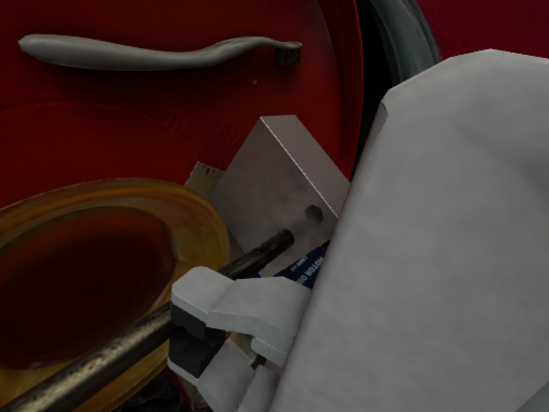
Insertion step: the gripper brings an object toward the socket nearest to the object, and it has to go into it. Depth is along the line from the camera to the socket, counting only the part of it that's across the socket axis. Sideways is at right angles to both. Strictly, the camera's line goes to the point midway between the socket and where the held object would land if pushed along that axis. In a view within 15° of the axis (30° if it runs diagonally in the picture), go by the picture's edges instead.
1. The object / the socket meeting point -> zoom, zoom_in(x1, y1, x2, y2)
zoom_in(230, 190, 340, 300)
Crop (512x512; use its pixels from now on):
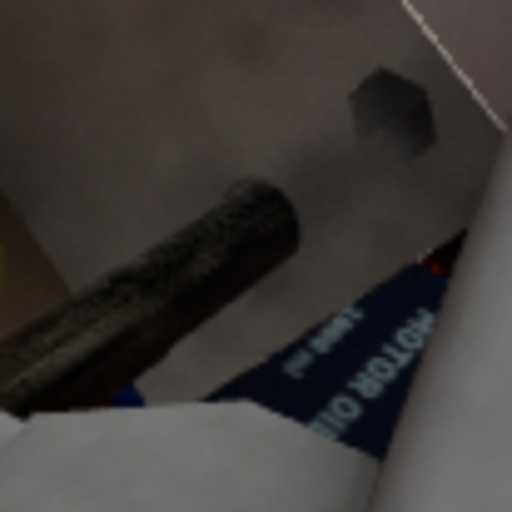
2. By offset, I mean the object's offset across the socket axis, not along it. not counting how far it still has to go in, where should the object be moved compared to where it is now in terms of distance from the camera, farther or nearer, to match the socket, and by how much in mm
farther, 3.9 mm
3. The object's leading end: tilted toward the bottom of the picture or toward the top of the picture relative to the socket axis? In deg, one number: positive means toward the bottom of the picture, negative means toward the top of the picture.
-1
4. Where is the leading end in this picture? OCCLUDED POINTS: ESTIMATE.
(269, 221)
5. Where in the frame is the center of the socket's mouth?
(260, 220)
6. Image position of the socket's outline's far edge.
(233, 238)
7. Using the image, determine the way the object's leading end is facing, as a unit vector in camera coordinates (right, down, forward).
[0.63, -0.32, 0.71]
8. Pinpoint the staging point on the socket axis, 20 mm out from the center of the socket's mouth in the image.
(169, 281)
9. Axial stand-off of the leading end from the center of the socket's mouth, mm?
2.7 mm
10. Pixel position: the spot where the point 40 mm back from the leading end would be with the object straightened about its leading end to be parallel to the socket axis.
(60, 361)
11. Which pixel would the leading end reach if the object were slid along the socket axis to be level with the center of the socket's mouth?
(280, 213)
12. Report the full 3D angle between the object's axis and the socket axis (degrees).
1°
